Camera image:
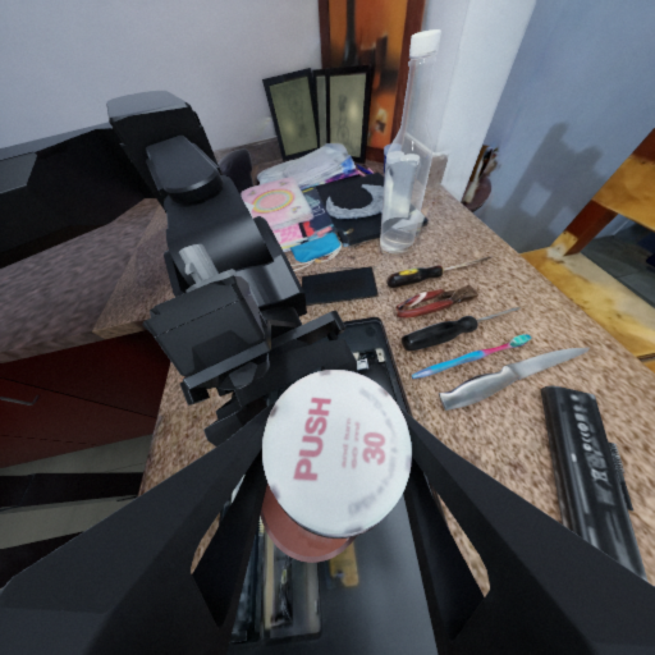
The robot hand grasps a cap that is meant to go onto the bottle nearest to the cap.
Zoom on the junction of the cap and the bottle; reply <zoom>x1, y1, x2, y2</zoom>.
<zoom>130, 230, 510, 610</zoom>
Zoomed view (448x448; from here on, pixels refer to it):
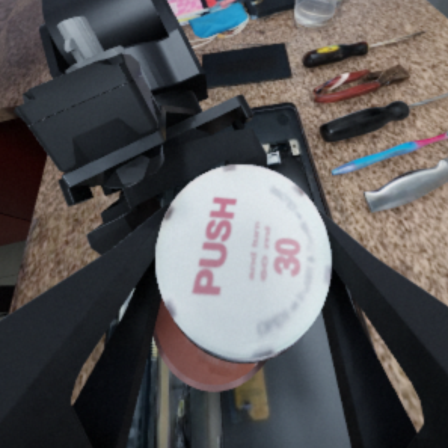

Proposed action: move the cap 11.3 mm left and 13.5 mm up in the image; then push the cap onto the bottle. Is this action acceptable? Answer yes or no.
No. That move goes the wrong way. Tilt the cap's tail end 6 degrees left and 8 degrees down in the image, pivoting on its leading end. Shift the cap 11.3 mm left and 13.5 mm down in the image. Then push it straight on.

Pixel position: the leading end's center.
[242, 250]

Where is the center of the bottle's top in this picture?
[214, 295]

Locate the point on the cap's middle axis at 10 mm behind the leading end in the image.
[242, 242]

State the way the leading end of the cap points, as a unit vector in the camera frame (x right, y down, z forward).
[0.02, 0.67, 0.74]

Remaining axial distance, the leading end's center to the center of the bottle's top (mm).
Can't tell exactly when looking along the axis: about 0 to 11 mm. A side view would help.

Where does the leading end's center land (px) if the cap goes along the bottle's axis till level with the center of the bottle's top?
[244, 253]
